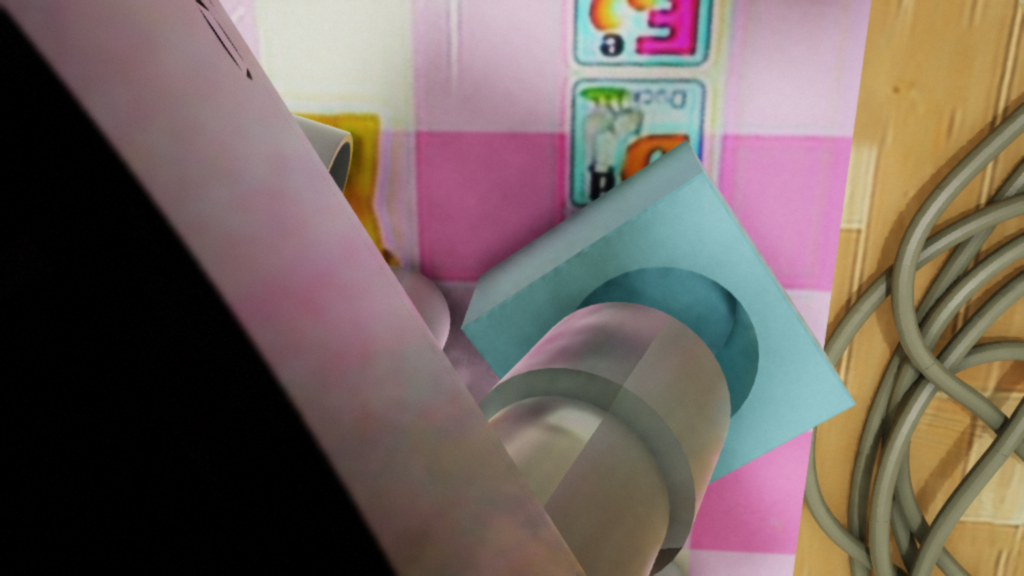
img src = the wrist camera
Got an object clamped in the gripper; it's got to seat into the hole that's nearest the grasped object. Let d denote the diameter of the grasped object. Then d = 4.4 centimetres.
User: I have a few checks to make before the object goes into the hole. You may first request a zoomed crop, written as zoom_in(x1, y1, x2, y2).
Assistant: zoom_in(430, 46, 960, 576)
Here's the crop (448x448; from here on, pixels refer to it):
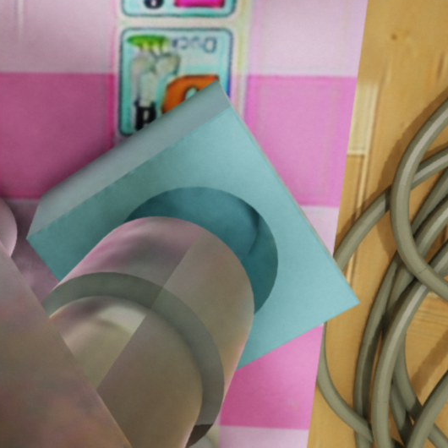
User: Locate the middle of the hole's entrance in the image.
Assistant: (193, 265)
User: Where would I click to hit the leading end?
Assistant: (166, 298)
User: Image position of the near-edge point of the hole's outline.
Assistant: (184, 187)
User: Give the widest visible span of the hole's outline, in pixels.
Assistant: 168 px
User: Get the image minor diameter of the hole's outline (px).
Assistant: 151 px
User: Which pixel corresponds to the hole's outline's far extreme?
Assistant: (201, 338)
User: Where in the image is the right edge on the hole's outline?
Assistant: (278, 256)
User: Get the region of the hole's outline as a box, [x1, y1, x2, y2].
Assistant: [110, 186, 277, 338]
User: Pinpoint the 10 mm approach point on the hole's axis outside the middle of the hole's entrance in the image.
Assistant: (195, 280)
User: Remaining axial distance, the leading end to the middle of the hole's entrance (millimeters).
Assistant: 24.7 mm
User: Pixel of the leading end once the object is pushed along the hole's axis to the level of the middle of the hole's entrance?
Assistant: (163, 259)
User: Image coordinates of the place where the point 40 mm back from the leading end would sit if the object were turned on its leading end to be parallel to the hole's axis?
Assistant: (173, 386)
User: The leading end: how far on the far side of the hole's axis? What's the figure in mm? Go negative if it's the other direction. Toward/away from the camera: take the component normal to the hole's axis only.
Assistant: -2.8
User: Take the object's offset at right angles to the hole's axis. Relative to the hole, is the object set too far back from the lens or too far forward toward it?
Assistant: Too far forward toward the lens, 2.8 mm.
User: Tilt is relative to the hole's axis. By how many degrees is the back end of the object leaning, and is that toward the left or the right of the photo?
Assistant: 17°, toward the left.
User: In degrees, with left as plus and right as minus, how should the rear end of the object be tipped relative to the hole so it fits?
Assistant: -17°
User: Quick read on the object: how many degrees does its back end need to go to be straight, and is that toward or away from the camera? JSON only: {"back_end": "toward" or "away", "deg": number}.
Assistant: {"back_end": "away", "deg": 4}
